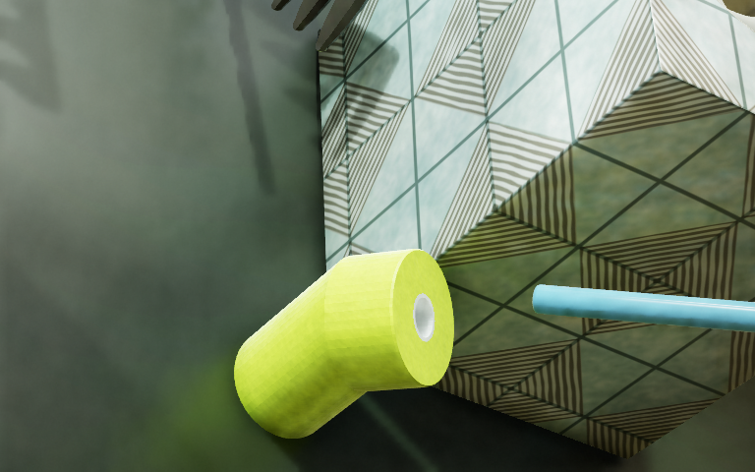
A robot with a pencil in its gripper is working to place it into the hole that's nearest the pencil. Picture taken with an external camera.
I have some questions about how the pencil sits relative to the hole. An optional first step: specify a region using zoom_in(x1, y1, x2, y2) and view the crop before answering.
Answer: zoom_in(380, 170, 670, 460)
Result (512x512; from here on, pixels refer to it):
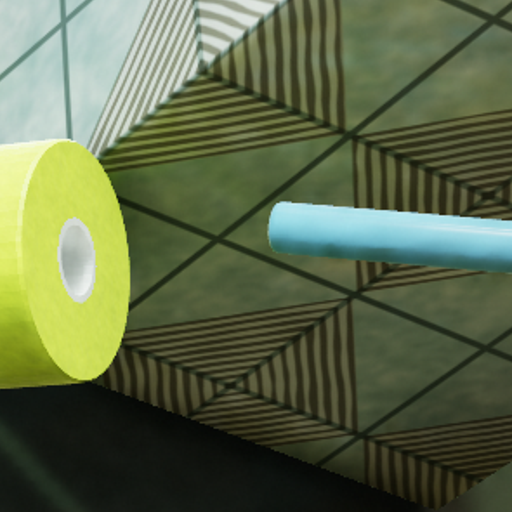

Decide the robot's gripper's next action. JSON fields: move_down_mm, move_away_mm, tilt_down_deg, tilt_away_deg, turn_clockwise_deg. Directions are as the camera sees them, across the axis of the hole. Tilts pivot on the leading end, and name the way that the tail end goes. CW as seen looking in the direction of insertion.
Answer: {"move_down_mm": 2.0, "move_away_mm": -2.1, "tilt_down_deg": -10, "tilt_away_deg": -9, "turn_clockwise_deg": 0}

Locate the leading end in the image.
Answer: [272, 227]

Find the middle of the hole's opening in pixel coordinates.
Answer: [77, 260]

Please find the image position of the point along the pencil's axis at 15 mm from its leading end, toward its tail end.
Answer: [383, 236]

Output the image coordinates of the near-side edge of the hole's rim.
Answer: [61, 261]

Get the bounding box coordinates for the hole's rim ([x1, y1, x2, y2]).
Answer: [61, 224, 92, 295]

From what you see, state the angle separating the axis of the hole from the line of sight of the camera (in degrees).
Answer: 64

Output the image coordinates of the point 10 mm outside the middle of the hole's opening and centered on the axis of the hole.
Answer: [143, 254]

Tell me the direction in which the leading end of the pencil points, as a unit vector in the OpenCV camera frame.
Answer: [-0.94, -0.07, 0.32]

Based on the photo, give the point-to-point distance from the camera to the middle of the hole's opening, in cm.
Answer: 45.6 cm

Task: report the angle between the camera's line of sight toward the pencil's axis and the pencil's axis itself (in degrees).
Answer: 76

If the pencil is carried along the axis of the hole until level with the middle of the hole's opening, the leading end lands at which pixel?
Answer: [82, 244]

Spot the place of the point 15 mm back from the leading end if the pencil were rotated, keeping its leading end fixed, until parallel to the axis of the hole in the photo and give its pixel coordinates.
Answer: [378, 217]
